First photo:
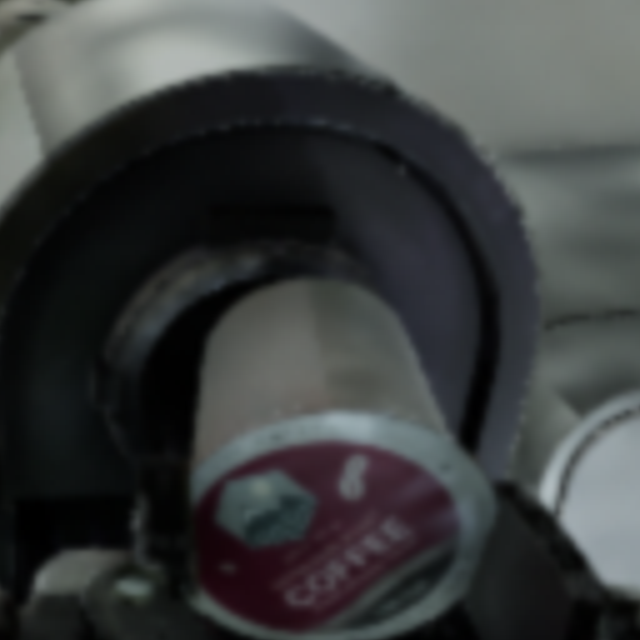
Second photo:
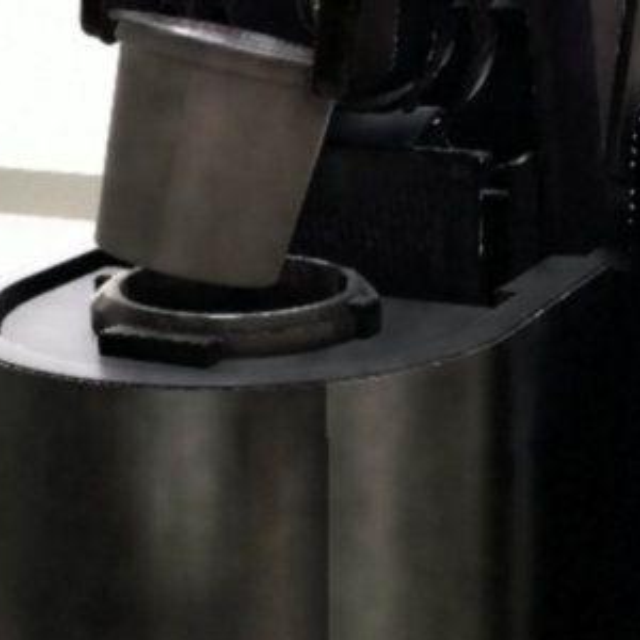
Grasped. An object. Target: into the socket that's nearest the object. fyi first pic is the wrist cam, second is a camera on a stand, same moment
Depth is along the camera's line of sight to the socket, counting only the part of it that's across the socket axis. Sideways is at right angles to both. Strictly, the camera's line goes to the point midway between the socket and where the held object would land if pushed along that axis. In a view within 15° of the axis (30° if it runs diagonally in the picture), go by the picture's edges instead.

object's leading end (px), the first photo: (305, 362)
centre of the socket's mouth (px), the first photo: (259, 389)
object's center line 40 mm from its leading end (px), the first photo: (327, 518)
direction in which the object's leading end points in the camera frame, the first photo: [0.02, -0.61, 0.79]
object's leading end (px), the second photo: (185, 262)
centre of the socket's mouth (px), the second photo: (233, 283)
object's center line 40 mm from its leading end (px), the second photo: (230, 62)
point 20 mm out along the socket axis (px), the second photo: (231, 185)
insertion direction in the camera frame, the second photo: [0.03, 0.95, 0.31]
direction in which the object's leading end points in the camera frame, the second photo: [-0.22, 0.95, 0.24]
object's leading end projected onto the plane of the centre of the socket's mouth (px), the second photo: (186, 289)
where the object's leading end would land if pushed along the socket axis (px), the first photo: (296, 348)
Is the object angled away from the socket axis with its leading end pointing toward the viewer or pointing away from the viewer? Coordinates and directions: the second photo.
toward
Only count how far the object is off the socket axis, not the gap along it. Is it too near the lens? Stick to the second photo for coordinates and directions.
Yes
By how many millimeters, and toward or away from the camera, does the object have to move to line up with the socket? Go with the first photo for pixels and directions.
4 mm away from the camera.
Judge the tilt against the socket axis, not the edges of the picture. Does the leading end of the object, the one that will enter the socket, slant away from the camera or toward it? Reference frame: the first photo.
toward
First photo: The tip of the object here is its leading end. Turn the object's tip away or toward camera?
away
